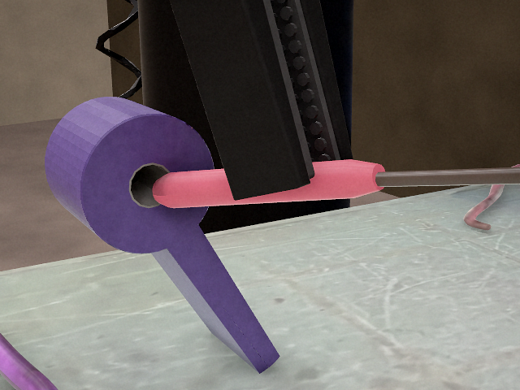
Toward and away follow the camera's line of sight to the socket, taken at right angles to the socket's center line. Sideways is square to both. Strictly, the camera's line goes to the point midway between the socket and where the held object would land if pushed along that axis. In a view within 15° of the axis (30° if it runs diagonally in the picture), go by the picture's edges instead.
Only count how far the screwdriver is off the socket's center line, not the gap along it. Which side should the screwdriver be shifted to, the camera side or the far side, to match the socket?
The camera side, 3 mm.

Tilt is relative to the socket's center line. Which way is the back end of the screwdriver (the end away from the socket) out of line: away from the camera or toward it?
Away from the camera

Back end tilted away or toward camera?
away

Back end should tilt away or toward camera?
toward

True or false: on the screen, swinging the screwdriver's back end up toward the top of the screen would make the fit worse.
True

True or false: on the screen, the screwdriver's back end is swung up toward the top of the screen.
True

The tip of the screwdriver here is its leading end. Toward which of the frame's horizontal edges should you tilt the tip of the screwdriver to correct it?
Toward the top edge
